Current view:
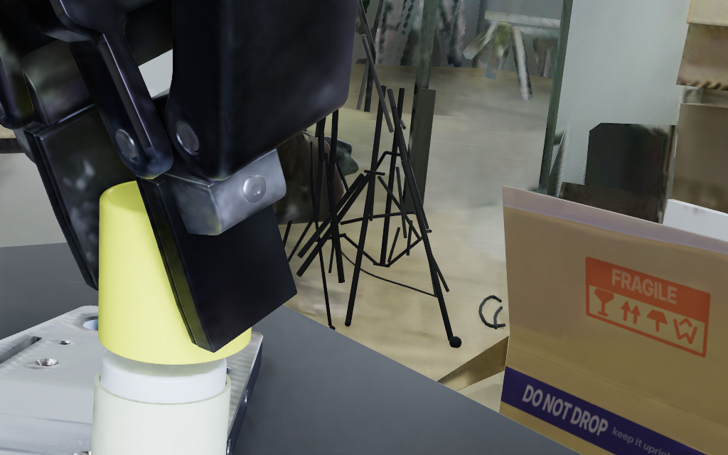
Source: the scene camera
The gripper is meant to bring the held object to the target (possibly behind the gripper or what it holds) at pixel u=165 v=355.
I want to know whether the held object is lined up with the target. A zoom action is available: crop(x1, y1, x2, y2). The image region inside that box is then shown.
crop(60, 200, 300, 440)
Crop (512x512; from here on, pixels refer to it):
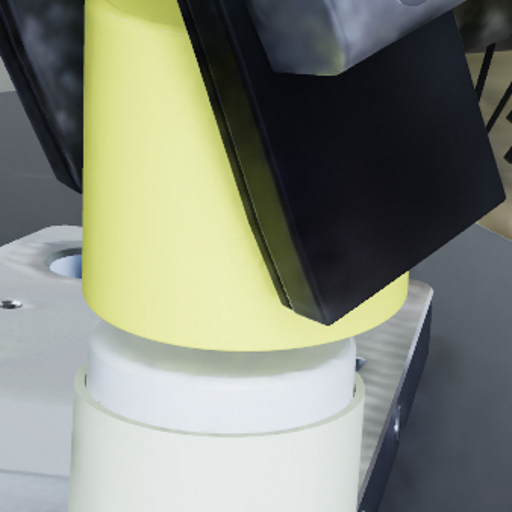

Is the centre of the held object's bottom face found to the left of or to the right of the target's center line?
right

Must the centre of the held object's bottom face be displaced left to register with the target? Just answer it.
yes

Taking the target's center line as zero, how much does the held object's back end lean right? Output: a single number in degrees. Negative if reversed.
-2

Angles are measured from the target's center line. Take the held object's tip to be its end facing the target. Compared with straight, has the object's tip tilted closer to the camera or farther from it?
Farther from the camera.

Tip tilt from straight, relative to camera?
3° away from the camera.

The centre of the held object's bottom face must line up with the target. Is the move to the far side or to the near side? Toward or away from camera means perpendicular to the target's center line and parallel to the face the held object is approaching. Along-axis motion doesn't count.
near side

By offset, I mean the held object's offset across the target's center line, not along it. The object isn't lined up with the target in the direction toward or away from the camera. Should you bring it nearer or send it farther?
Nearer

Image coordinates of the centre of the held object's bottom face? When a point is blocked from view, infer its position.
[246, 287]

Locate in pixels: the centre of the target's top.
[224, 332]

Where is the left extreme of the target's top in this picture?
[87, 327]

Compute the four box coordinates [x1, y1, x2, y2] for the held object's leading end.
[82, 230, 407, 351]

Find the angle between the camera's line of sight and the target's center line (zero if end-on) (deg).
70°

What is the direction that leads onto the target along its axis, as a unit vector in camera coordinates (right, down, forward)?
[-0.10, 0.97, 0.22]

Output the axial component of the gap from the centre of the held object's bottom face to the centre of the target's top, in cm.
0.37 cm
